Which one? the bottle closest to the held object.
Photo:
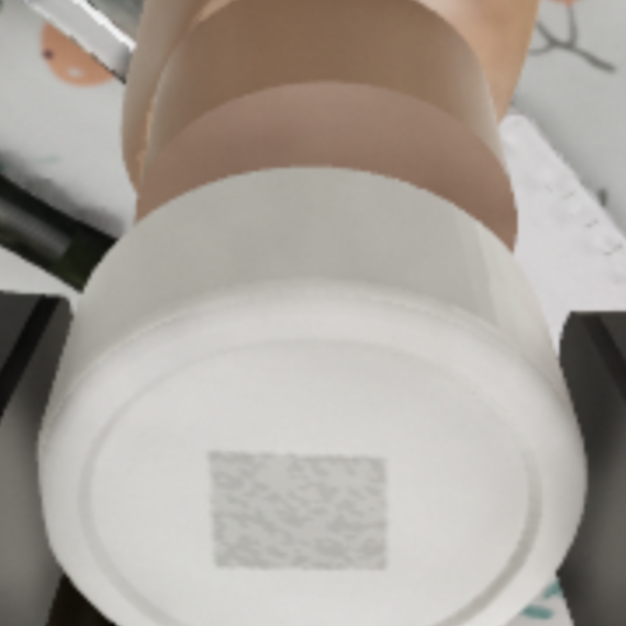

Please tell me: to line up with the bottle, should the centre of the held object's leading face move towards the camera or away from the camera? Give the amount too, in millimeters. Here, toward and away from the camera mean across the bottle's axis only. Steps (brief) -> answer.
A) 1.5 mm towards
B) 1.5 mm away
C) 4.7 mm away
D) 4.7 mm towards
Leading end at (309, 380), bottle at (326, 241)
Gap along the axis ≈ 15.9 mm
Pushed straight on, it lands at (308, 253)
Its miss has a component of 11.7 px away from the camera
Scale that way ≈ 7.6 px/mm
Offset = 11.7 / 7.6 = 1.5 mm
So: A
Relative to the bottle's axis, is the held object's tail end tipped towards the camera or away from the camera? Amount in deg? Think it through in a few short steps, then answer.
Leading end at (309, 380)
10 mm back along its center line: (309, 455)
If it were straight, that would be at (310, 475)
The difference has a component of 16.6 px towards the camera
At about 7.24 px/mm, that's 16.6 / 7.24 = 2.3 mm
Its tail end leans asin(2.3 / 10) = 13° that way, so its leading end points away from the camera
So: Towards, 13 deg
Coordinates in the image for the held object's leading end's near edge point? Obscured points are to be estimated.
(305, 163)
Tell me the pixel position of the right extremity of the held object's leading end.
(548, 372)
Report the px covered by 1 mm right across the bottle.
10.5
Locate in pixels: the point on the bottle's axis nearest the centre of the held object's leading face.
(329, 368)
